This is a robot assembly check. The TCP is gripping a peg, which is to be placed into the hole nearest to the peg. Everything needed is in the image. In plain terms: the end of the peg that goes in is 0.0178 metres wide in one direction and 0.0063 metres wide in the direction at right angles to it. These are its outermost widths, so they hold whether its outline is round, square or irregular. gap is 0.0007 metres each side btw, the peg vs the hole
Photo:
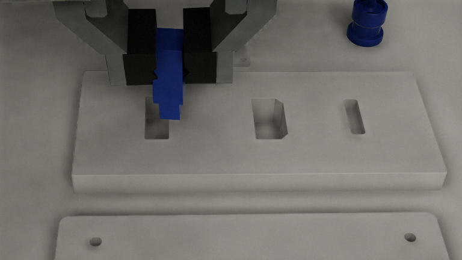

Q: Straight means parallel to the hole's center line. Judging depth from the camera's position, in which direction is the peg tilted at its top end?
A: Toward the camera's position
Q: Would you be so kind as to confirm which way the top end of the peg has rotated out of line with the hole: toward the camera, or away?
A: Toward
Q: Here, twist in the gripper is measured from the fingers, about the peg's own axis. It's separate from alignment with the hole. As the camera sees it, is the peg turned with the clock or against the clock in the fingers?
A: with
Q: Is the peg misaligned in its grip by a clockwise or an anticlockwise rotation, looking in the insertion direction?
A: Clockwise
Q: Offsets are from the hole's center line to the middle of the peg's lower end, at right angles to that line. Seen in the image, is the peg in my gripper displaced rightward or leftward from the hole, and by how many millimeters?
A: Rightward, 5.3 mm
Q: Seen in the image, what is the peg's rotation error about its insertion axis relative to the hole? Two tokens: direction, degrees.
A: clockwise 7
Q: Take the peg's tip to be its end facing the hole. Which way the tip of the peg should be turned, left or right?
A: It should be turned to the left.
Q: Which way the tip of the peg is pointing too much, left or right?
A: It points too much to the right.
